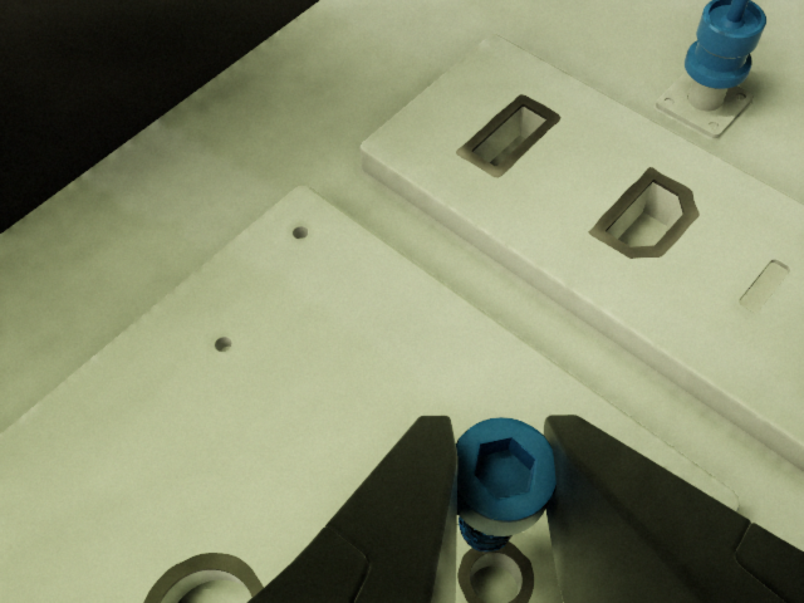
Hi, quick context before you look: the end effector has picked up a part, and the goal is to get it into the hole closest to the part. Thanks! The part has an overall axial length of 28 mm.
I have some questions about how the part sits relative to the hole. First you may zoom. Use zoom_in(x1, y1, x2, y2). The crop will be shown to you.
zoom_in(380, 353, 630, 603)
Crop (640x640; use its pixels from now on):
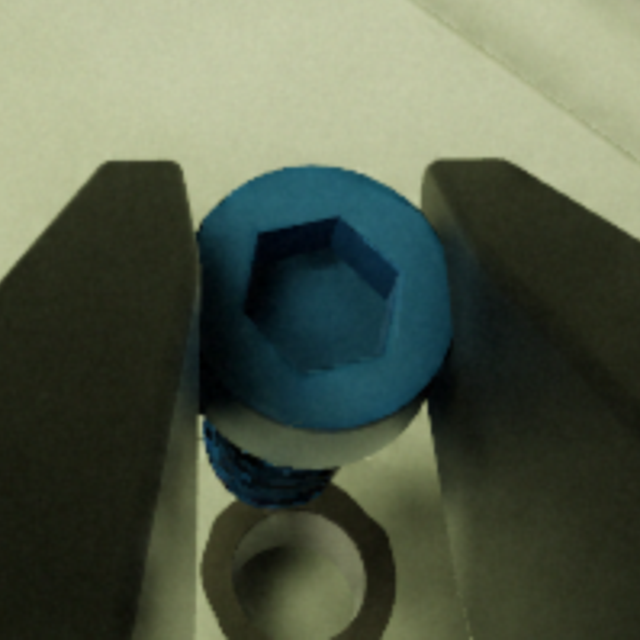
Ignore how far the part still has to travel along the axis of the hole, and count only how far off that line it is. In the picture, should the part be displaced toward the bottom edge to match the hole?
Yes
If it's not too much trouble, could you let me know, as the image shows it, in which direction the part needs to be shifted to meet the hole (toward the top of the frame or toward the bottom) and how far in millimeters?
Toward the bottom of the frame, 3.0 mm
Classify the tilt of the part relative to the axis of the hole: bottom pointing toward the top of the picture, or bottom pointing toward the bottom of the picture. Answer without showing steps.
up
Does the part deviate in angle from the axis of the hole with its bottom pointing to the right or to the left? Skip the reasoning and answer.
left
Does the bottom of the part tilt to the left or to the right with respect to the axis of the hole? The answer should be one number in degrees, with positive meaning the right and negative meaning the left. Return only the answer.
-2
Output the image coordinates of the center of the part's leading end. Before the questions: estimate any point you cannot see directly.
(273, 437)
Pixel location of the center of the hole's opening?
(298, 575)
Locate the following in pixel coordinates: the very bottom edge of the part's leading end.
(276, 510)
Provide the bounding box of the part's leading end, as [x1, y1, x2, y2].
[202, 366, 344, 509]
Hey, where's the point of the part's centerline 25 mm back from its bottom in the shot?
(314, 312)
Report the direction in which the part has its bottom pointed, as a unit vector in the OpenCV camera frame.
[0.01, 0.47, 0.88]
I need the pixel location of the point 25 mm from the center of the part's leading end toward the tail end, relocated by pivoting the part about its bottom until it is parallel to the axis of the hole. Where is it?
(296, 282)
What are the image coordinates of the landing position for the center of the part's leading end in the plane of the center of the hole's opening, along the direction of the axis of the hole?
(259, 529)
